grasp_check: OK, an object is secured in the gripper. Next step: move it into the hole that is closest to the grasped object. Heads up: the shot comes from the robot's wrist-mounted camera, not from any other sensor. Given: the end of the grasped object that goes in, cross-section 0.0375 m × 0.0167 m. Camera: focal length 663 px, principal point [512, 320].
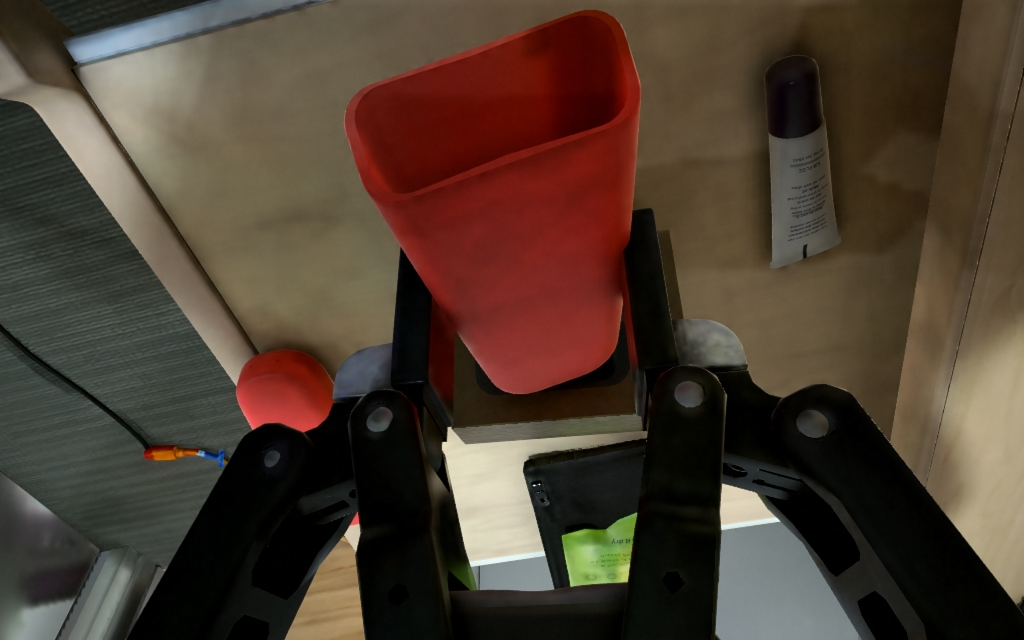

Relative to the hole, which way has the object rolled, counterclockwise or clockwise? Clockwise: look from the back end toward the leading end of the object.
Counterclockwise

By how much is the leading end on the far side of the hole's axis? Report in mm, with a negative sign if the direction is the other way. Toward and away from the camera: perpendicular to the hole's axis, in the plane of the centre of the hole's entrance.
-3.6

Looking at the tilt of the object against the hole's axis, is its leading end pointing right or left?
Right

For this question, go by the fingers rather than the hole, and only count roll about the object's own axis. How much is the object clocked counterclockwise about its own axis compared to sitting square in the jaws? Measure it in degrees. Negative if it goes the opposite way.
16

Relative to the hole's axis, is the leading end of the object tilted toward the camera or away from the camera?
Toward

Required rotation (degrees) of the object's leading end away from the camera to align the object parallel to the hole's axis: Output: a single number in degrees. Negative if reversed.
3

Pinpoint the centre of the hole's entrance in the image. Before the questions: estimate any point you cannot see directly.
[552, 355]

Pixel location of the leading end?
[554, 362]

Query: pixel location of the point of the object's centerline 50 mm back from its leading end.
[535, 285]

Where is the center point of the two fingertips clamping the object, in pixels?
[531, 245]

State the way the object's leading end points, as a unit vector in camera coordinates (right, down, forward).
[0.14, 0.40, 0.91]

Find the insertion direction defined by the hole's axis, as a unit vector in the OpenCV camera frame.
[0.09, 0.35, 0.93]

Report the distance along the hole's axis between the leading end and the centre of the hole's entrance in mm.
4.5 mm

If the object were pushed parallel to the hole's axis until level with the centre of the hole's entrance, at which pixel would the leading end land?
[554, 366]

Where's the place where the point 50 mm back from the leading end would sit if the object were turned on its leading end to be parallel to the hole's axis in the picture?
[546, 295]

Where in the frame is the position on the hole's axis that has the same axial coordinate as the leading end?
[552, 350]
